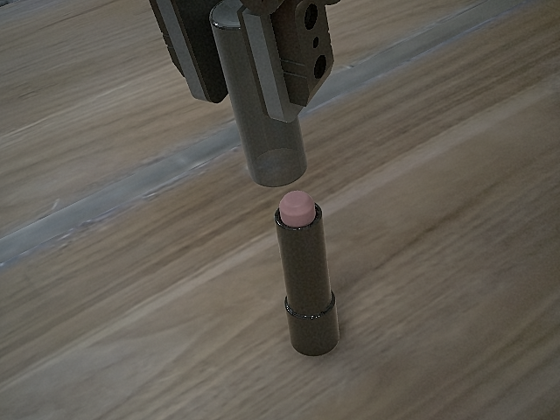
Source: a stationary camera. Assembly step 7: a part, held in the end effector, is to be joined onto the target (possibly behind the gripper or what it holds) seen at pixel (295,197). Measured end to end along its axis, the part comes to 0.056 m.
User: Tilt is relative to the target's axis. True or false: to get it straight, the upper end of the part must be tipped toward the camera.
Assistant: False

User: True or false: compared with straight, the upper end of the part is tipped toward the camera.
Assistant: True

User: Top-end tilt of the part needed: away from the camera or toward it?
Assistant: The top end needs tilting 5° away from the camera.

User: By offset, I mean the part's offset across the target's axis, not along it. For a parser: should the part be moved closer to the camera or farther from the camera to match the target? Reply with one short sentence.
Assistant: It should be moved farther from the camera.

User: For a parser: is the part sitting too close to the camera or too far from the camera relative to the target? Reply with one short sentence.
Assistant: It is too close to the camera.

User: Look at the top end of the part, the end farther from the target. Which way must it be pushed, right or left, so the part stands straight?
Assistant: Right

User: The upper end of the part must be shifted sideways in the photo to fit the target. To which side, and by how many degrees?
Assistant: Right, 3°

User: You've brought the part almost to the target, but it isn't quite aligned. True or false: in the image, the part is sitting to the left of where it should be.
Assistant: True
